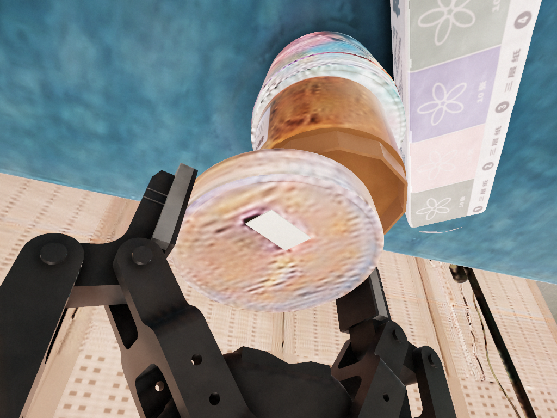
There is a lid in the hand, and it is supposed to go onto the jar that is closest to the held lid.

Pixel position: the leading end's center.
[276, 232]
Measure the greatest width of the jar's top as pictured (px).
157
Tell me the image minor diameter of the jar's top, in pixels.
102
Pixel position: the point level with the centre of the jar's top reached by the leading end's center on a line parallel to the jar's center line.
[278, 197]
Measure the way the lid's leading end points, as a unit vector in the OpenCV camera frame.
[-0.04, -0.67, 0.74]
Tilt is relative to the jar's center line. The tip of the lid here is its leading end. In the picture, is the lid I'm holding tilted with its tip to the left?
Yes
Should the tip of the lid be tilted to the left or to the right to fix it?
The tip should be tilted to the right.
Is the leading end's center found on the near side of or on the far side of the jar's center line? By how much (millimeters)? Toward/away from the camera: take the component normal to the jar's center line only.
10.0 mm to the near side
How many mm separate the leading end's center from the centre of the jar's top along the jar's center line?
20.6 mm
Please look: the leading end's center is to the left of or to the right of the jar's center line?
Left
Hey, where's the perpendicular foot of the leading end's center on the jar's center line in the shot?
[331, 244]
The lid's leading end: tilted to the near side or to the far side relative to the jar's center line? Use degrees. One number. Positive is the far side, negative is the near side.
6
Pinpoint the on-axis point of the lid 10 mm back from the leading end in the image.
[277, 250]
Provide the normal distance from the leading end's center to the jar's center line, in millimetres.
25.8
